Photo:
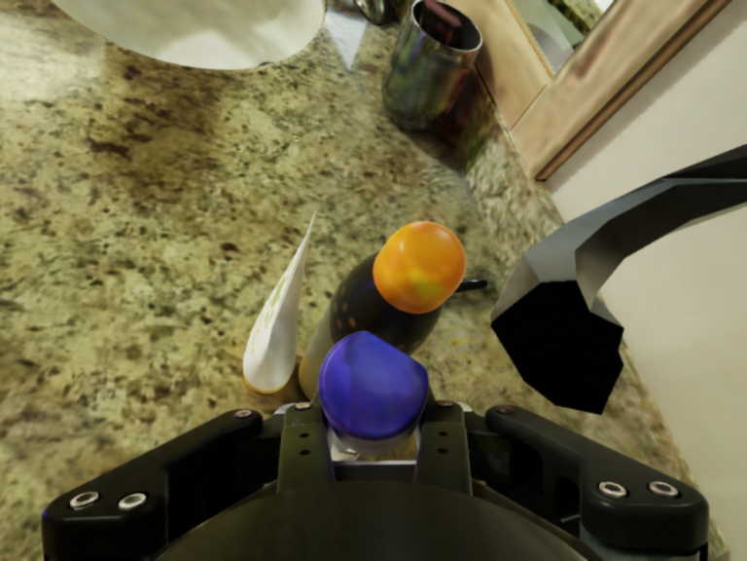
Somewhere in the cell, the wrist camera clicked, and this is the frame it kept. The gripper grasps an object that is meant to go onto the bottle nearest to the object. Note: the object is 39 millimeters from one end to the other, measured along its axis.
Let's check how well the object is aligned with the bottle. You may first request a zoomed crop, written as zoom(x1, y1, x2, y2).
zoom(290, 310, 510, 530)
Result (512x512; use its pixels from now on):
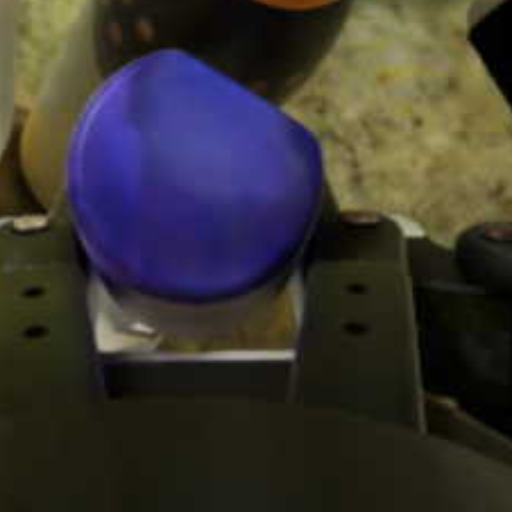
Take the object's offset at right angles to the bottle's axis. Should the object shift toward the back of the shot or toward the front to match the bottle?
Toward the front
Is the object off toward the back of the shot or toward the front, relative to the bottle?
Toward the back
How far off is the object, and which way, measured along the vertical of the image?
3.2 mm toward the top
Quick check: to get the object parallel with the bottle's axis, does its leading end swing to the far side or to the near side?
near side
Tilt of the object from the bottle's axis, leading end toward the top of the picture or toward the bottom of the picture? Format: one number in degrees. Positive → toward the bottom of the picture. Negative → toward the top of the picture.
9
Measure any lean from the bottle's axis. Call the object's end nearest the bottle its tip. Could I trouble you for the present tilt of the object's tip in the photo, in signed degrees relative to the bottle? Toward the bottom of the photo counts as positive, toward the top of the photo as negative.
+9°
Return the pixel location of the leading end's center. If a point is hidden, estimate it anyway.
(195, 223)
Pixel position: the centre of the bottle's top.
(140, 274)
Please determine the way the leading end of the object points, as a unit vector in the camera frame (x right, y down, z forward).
[0.00, 0.48, 0.88]
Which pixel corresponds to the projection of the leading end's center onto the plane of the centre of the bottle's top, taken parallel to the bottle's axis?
(140, 255)
